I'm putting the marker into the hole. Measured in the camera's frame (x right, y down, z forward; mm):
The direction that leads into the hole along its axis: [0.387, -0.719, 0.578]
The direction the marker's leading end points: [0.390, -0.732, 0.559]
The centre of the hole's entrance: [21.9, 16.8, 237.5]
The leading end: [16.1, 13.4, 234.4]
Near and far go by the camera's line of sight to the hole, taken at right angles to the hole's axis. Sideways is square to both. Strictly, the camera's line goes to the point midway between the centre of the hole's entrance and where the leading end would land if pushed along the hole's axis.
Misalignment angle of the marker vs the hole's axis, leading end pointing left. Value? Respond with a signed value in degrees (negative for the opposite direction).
0

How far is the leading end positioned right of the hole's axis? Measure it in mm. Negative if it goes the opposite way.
-6

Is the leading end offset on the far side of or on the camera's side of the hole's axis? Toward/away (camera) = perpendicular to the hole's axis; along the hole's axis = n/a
camera's side

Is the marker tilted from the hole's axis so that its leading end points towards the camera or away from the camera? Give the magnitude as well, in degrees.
towards, 1°
